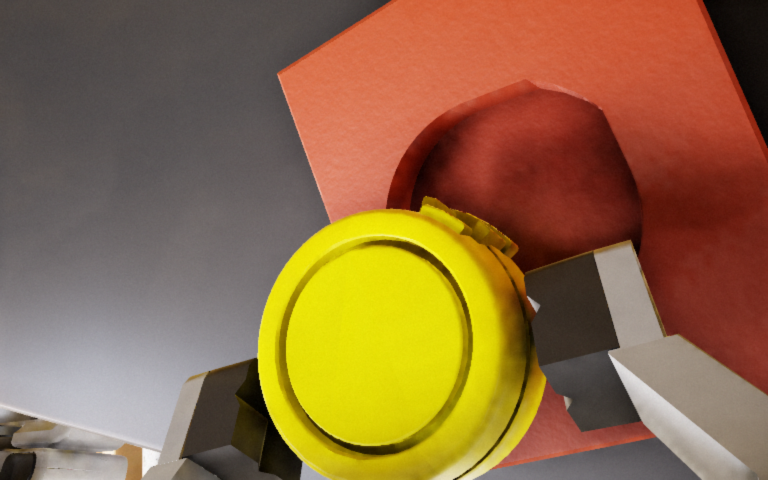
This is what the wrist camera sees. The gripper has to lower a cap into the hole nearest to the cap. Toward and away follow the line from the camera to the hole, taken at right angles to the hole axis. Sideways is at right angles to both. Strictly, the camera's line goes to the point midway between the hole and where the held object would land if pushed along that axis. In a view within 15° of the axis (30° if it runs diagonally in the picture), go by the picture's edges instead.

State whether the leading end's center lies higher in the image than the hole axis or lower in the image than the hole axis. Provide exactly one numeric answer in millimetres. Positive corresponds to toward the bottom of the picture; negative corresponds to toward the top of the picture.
14.3
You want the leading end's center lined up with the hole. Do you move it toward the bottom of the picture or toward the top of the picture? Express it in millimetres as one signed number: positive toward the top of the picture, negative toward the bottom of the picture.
14.3
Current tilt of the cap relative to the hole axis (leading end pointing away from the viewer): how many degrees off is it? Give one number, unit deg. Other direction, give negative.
7
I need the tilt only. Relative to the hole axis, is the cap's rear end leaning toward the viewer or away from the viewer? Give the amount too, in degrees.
Toward, 7 degrees
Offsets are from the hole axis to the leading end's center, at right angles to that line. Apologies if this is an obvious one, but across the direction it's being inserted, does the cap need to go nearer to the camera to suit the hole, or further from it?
nearer
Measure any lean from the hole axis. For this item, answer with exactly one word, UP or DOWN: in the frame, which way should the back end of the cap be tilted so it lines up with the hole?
DOWN
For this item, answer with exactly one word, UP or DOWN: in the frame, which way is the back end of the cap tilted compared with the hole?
UP
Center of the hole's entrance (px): [504, 218]
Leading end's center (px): [420, 344]
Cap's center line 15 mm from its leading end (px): [381, 336]
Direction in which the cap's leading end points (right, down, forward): [0.44, 0.22, 0.87]
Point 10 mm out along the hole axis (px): [486, 221]
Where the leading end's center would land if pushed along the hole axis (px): [441, 331]
